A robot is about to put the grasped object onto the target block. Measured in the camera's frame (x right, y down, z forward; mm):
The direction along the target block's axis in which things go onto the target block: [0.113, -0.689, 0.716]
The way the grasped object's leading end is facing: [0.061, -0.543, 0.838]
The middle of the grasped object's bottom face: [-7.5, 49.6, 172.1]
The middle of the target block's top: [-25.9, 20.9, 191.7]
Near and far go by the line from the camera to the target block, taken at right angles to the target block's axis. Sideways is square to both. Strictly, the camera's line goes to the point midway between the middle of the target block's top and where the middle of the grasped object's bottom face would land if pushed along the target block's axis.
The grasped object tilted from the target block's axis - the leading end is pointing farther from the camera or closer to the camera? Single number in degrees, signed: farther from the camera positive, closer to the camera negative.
11
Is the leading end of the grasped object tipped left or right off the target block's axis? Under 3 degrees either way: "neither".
neither
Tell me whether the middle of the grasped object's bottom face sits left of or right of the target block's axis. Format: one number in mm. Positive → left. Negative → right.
-23.1
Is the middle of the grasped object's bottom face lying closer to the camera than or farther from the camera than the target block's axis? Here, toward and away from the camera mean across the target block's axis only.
Farther
